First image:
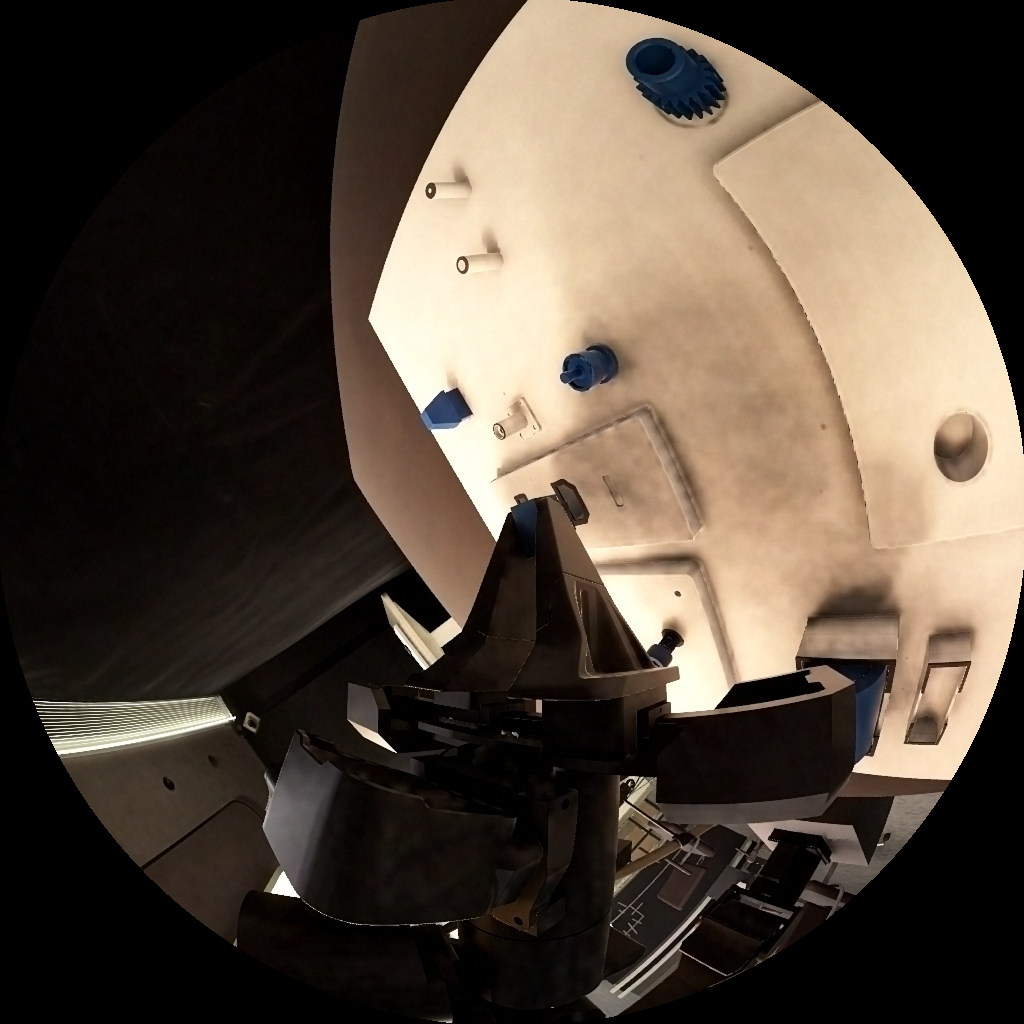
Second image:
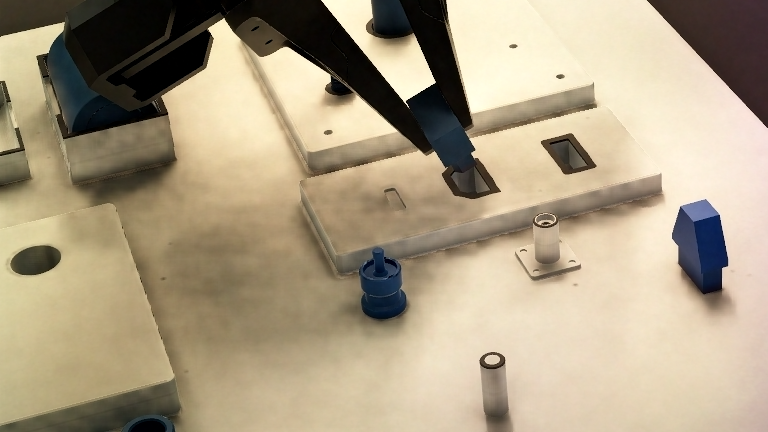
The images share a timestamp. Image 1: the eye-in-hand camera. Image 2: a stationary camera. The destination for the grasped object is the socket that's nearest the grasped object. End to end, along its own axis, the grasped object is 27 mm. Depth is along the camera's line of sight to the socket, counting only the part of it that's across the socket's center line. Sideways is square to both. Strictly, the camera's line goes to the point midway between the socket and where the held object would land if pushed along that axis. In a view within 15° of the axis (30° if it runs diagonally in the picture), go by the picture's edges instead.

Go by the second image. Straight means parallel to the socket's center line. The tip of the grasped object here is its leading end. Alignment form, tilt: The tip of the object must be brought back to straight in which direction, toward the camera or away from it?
The tip must be brought back 24° toward the camera.

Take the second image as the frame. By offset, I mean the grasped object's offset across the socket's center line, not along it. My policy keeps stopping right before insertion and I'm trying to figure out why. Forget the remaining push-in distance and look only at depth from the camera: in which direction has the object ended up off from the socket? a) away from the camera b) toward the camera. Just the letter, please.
a

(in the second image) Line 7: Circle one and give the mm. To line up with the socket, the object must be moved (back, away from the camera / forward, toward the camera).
Forward, toward the camera, 2 mm

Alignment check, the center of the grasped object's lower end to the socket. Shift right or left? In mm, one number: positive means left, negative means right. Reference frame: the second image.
-3

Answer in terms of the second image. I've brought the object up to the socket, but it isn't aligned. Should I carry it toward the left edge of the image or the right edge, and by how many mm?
The right edge, 3 mm
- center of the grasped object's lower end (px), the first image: (564, 518)
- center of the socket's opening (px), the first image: (571, 502)
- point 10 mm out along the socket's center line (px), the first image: (557, 513)
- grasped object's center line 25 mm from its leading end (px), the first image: (532, 528)
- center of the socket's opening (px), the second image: (468, 179)
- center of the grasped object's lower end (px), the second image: (457, 153)
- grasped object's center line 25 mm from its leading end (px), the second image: (434, 115)
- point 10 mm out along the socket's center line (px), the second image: (466, 155)
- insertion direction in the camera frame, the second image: [0.09, 0.82, 0.56]
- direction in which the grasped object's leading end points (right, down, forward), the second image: [0.34, 0.48, 0.81]
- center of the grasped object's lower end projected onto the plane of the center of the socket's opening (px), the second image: (459, 176)
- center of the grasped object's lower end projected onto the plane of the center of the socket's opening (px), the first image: (577, 507)
